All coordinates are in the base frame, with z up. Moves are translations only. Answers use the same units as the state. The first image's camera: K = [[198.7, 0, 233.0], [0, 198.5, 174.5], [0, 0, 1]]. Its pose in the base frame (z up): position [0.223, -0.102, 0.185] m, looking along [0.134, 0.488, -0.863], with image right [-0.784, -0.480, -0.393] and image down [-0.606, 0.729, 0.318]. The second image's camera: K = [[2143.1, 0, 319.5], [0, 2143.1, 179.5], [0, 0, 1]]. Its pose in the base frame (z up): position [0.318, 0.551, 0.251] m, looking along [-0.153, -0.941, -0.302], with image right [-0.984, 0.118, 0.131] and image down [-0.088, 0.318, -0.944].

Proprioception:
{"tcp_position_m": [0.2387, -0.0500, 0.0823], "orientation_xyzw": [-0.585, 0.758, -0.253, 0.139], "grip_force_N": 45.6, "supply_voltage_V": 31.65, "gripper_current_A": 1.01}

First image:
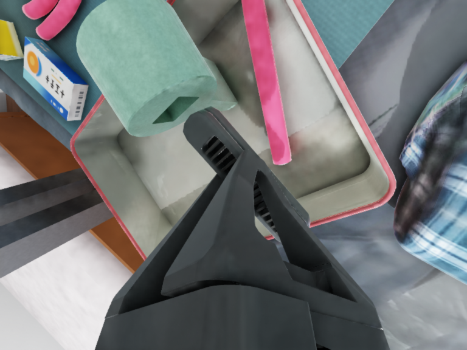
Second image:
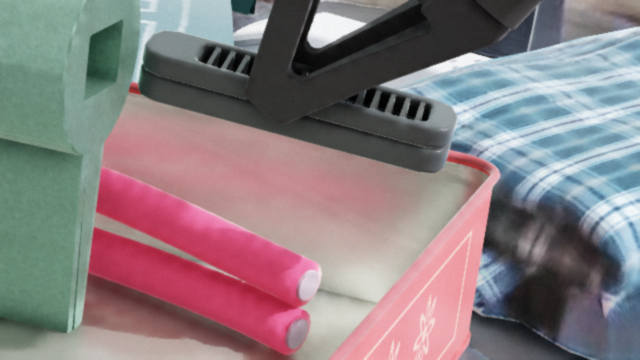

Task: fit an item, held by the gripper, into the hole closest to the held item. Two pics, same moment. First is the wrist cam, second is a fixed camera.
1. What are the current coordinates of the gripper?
[0.2387, -0.0500, 0.0823]
